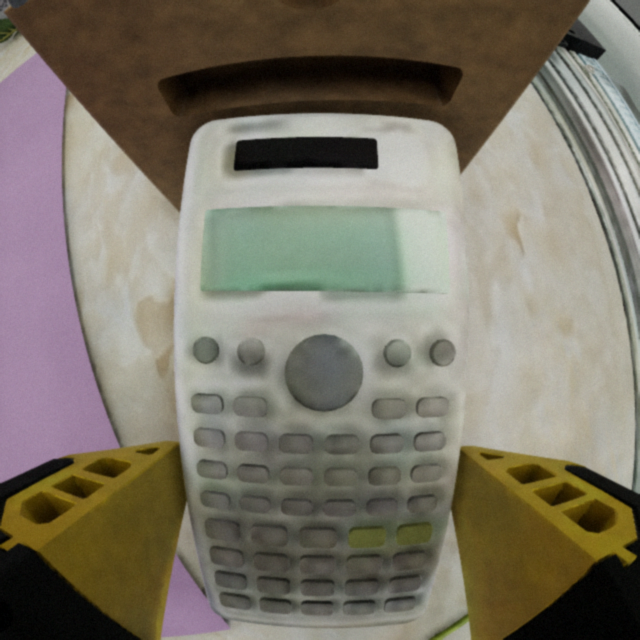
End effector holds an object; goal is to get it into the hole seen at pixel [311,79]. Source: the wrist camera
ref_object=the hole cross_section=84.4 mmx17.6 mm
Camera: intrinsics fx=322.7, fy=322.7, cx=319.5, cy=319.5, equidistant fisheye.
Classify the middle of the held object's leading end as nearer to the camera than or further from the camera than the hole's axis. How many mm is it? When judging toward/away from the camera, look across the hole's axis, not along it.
14.4 mm further
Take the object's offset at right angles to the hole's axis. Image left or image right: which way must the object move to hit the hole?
Image left
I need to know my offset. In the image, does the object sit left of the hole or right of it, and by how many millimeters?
Right of it, 2.3 mm
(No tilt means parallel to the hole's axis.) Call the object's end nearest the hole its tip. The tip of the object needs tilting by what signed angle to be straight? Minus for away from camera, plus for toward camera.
-6°
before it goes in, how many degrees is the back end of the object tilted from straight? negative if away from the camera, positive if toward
-6°
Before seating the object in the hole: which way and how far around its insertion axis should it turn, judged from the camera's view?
clockwise 2°
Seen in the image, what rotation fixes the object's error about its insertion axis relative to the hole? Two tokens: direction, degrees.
clockwise 2
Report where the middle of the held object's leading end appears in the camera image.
[322, 121]
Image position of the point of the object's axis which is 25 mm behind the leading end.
[322, 193]
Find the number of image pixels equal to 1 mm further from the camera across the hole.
2.5
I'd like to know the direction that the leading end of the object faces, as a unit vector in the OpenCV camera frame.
[0.01, -1.00, 0.00]
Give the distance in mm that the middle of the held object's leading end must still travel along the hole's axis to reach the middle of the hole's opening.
4.0 mm
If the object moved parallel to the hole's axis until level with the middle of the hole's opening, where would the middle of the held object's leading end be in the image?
[322, 112]
